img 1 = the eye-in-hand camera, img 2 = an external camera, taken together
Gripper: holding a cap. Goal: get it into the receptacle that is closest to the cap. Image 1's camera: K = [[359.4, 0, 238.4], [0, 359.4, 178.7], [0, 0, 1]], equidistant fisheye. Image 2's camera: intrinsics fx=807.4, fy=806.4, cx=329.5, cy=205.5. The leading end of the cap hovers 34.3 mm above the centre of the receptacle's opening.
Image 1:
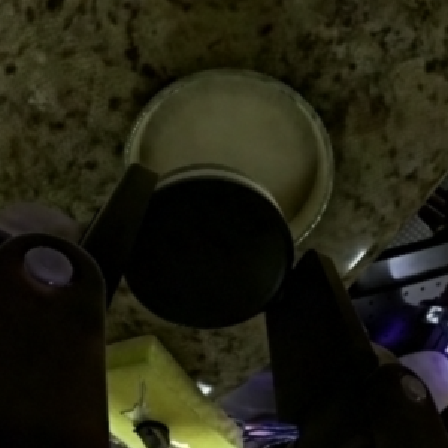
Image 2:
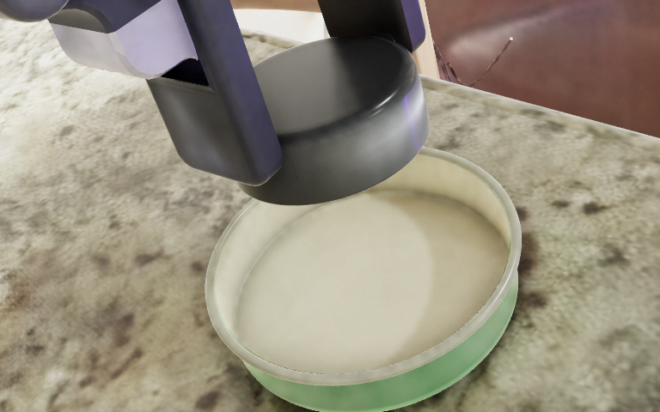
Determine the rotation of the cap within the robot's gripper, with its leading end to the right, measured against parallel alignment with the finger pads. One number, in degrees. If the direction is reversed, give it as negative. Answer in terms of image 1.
-1

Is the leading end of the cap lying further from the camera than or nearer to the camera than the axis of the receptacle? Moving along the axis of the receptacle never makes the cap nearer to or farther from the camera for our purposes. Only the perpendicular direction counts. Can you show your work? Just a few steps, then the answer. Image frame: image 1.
Image 1: leading end at (205, 237), receptacle at (227, 179)
Image 2: leading end at (330, 144), receptacle at (356, 246)
Let g be the gap along the axis, d the offset away from image 1's camera, and s the offset to the right in image 1
s ≈ -4.9 mm
In image 1 it looks 15.2 mm out along the axis: 0.35 g + 0.94 d + 0.05 s = 15.2
In image 2 it looks 20.7 mm out along the axis: 0.73 g - 0.29 d + 0.62 s = 20.7
Solving: g = 34.0 mm, d = 3.8 mm
Answer: Further

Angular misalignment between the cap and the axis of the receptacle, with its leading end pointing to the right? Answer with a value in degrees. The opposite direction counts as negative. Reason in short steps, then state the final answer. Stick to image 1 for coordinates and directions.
Leading end at (205, 237)
10 mm back along its center line: (207, 257)
If it were straight, that would be at (203, 258)
The difference has a component of 4.2 px to the right
At about 4.31 px/mm, that's 4.2 / 4.31 = 1.0 mm
Its rear end leans asin(1.0 / 10) = 6° that way, so its leading end points to the left
Answer: -6

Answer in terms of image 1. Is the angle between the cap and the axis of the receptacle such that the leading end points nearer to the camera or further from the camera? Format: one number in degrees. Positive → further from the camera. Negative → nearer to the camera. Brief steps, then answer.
If it were straight, the cap would be seen about 30° from end-on
It's seen about 28° from end-on
Its rear end leans 30 - 28 = 2° nearer to the camera, so its leading end points further from the camera
Answer: 2

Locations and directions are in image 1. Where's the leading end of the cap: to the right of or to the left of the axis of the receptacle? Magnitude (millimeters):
4.9 mm left

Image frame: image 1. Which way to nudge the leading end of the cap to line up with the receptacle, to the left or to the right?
Right
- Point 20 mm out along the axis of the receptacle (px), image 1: (226, 203)
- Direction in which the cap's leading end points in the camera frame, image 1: [-0.12, -0.32, 0.94]
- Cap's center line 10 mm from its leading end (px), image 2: (316, 101)
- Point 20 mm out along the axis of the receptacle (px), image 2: (335, 182)
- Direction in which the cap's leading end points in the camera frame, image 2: [0.26, 0.78, 0.56]
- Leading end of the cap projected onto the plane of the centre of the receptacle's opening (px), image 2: (368, 261)
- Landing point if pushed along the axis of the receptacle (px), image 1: (212, 188)

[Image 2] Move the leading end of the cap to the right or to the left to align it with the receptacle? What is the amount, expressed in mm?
1.4 mm left
